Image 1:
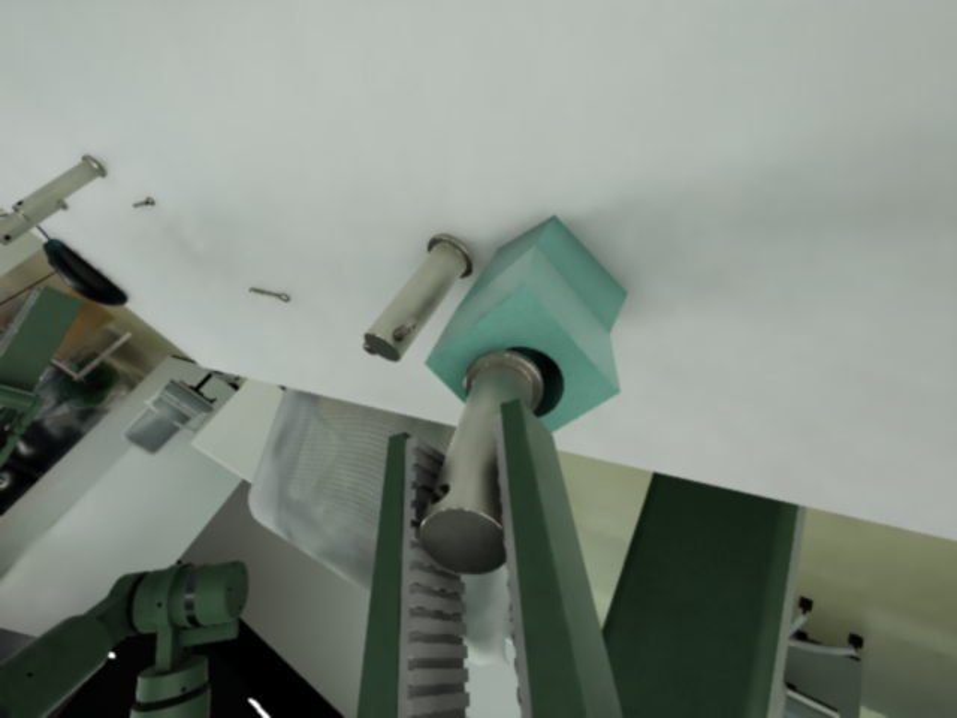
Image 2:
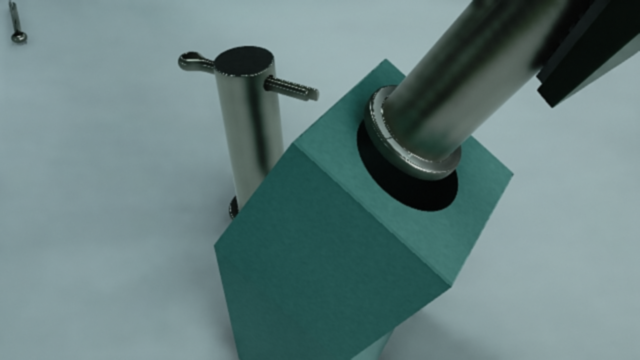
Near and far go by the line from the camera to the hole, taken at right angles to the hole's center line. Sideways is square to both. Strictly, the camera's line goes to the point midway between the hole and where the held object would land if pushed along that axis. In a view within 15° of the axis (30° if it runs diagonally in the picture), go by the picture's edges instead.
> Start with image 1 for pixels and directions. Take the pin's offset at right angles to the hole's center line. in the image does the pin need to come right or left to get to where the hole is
right

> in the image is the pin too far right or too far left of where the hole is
too far left
